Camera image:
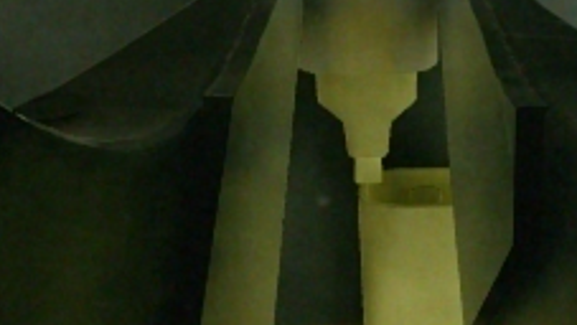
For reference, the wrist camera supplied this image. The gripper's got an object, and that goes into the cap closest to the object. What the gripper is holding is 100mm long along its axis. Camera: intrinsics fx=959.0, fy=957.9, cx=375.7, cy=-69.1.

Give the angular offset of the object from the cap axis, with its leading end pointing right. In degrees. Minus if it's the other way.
-1.1
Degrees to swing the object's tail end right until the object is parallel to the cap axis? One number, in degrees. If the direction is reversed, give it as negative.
-1.1
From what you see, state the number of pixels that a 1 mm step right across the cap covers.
5.8
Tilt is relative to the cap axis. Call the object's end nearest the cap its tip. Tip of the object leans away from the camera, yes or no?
Yes
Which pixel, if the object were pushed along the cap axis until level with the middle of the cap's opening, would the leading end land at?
(368, 193)
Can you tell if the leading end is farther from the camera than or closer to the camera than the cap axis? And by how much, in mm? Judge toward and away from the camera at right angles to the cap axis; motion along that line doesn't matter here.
closer, 2.3 mm
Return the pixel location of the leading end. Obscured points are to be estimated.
(368, 181)
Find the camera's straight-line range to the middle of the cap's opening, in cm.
17.3 cm
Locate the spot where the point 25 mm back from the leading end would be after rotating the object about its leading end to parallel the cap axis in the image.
(363, 41)
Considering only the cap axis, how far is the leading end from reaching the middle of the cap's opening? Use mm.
2.2 mm
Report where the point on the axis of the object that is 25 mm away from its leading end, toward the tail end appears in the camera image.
(366, 45)
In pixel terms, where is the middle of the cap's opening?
(426, 186)
